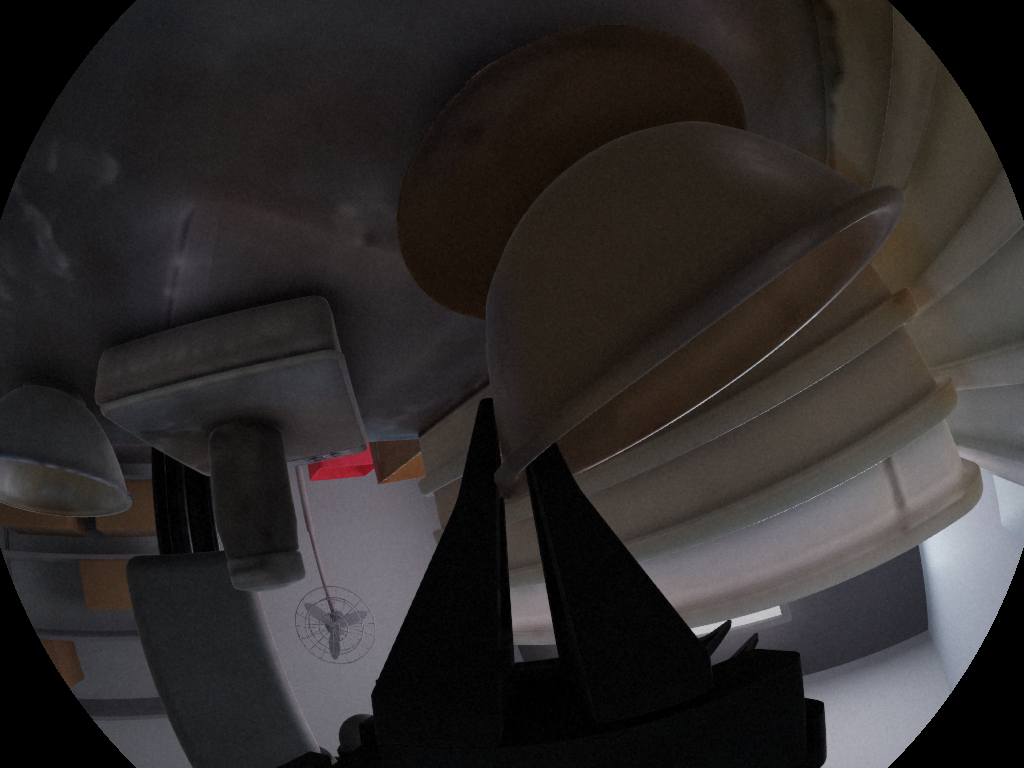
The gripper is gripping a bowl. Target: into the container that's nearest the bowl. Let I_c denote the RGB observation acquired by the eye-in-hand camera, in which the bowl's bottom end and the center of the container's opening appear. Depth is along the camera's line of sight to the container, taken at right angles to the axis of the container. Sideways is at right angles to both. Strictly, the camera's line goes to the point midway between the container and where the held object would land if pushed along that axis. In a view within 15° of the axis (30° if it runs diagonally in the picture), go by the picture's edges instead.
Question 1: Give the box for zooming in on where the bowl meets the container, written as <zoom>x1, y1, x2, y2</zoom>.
<zoom>300, 0, 860, 560</zoom>
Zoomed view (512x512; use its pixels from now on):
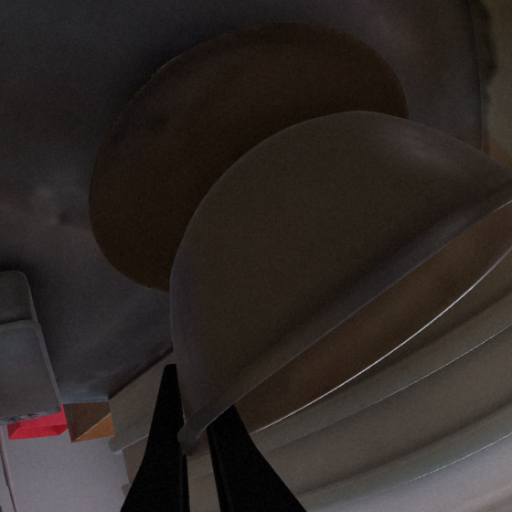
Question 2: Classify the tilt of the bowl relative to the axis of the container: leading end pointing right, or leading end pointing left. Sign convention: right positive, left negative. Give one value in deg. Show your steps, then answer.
Leading end at (295, 225)
50 mm back along its center line: (373, 329)
If it were straight, that would be at (359, 335)
The difference has a component of 15.2 px right
At about 2.85 px/mm, that's 15.2 / 2.85 = 5.3 mm
Its tail end leans asin(5.3 / 50) = 6° that way, so its leading end points left
Answer: -6
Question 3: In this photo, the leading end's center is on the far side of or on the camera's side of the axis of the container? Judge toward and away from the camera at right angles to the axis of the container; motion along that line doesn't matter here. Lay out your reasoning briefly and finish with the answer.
Leading end at (295, 225), container at (269, 190)
Gap along the axis ≈ 13.2 mm
Pushed straight in, it lands at (279, 202)
Its miss has a component of 15.9 px away from the camera
Scale that way ≈ 1.53 px/mm
Offset = 15.9 / 1.53 = 10.4 mm
Answer: far side
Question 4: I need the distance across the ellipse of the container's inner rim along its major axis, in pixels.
333
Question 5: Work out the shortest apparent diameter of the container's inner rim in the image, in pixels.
233
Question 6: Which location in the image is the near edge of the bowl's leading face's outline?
(243, 150)
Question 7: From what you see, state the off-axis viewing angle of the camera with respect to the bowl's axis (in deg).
61
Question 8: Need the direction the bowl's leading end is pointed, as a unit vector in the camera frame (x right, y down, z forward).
[-0.44, -0.83, 0.35]
